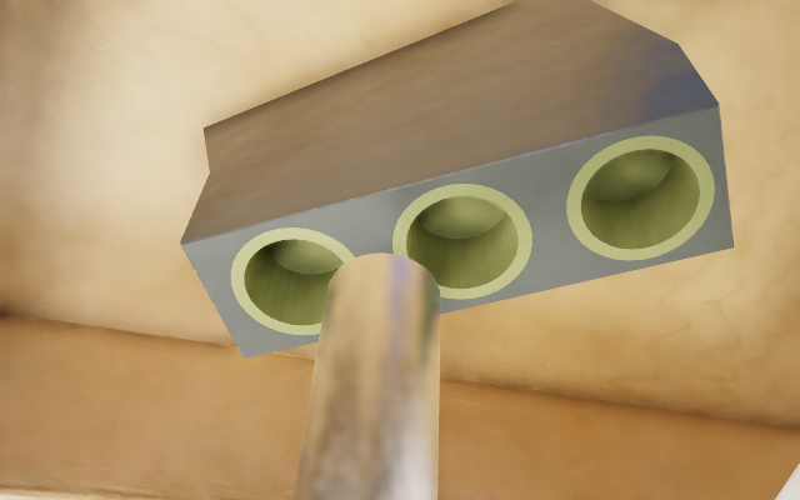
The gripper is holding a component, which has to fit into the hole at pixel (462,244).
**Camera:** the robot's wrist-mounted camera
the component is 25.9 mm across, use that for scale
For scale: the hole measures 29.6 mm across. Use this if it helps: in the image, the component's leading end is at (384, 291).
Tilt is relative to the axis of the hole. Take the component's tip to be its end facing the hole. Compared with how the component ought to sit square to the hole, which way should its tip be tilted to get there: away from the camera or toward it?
Away from the camera

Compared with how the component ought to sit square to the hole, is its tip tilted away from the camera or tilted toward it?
Toward it

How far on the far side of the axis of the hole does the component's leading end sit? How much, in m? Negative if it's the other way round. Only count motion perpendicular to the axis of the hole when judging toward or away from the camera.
-0.0079

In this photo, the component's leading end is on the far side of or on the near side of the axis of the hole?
near side

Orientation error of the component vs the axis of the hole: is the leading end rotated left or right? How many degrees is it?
right, 1°

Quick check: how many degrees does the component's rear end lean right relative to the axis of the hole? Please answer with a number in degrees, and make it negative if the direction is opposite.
-1
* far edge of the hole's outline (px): (461, 288)
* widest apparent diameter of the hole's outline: 113 px
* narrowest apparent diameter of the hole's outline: 92 px
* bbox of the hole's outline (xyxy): [406, 196, 518, 288]
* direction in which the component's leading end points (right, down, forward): [0.05, -0.66, 0.75]
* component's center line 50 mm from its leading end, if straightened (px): (373, 461)
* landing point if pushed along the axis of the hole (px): (388, 219)
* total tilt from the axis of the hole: 7°
